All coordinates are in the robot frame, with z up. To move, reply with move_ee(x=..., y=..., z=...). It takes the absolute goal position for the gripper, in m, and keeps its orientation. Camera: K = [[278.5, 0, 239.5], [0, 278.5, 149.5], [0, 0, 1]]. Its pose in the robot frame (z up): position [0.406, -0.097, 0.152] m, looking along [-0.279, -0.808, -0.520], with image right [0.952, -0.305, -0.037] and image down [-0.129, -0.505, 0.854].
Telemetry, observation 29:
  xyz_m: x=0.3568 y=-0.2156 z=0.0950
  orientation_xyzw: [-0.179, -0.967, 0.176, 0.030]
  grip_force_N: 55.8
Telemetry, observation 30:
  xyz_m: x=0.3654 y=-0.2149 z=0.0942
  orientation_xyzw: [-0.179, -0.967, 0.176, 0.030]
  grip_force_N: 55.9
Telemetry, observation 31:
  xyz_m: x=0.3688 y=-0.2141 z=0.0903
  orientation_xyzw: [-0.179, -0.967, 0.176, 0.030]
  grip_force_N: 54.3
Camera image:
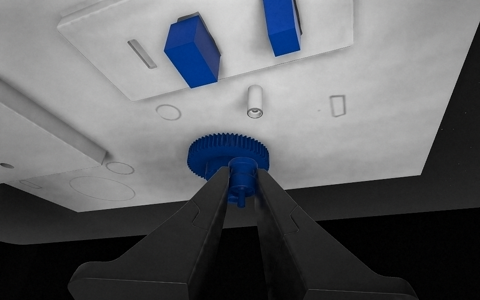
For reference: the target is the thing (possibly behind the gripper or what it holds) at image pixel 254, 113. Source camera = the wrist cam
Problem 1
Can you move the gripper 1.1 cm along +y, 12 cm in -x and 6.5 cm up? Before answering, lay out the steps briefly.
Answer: Now at x=0.3688 y=-0.2141 z=0.0903
Move by x=-0.1200 y=0.0110 z=0.0650
x: 0.3688 - 0.1200 = 0.2488
y: -0.2141 + 0.0110 = -0.2031
z: 0.0903 + 0.0650 = 0.1553
Answer: move_ee(x=0.2488, y=-0.2031, z=0.1553)
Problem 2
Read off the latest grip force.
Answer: 54.3 N
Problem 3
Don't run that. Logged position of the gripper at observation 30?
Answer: x=0.3654 y=-0.2149 z=0.0942
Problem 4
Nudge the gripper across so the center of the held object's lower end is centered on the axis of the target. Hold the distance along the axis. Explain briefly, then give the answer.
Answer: Now at x=0.3688 y=-0.2141 z=0.0903
Move by x=0.0071 y=0.0046 z=0.0000
x: 0.3688 + 0.0071 = 0.3759
y: -0.2141 + 0.0046 = -0.2095
z: 0.0903 + 0.0000 = 0.0903
Answer: move_ee(x=0.3759, y=-0.2095, z=0.0903)
